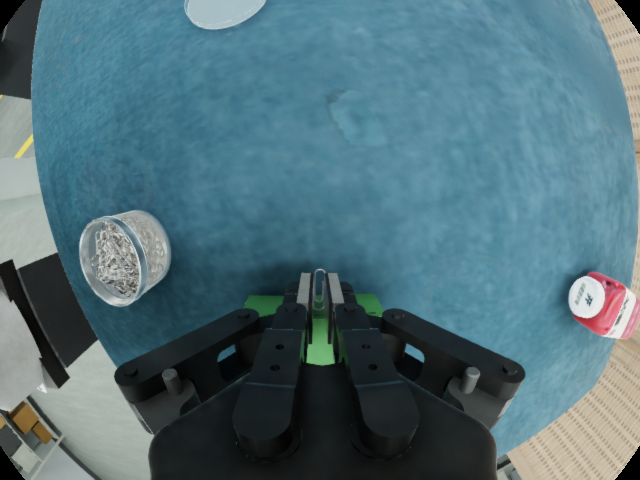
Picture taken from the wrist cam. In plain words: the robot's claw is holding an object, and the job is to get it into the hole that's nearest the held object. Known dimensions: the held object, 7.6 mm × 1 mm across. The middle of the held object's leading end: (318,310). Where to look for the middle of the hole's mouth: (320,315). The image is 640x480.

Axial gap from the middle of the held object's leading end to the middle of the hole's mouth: 0.6 mm
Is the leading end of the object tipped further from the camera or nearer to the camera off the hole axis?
Further
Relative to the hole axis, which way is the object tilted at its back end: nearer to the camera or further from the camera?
Nearer
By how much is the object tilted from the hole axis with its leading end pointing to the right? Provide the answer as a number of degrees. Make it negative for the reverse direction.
-1
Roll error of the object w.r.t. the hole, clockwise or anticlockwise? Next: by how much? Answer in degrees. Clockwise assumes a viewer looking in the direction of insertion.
Unclear from this view: somewhere between 21° clockwise and 16° anticlockwise. I'd look again from closer, or from another side.
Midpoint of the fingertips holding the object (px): (319,294)
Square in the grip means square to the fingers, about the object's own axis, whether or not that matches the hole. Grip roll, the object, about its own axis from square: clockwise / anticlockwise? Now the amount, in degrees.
Hard to tell from this view: somewhere between 31° clockwise and 6° anticlockwise. A closer look or another angle would help.
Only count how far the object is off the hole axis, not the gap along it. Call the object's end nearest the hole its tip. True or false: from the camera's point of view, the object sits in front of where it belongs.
False
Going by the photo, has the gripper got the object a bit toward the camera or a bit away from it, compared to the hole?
A bit away from the camera, 5.0 mm.
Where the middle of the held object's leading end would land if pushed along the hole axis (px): (318,311)
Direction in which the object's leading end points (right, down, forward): [-0.02, 0.91, 0.41]
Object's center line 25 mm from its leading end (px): (319,274)
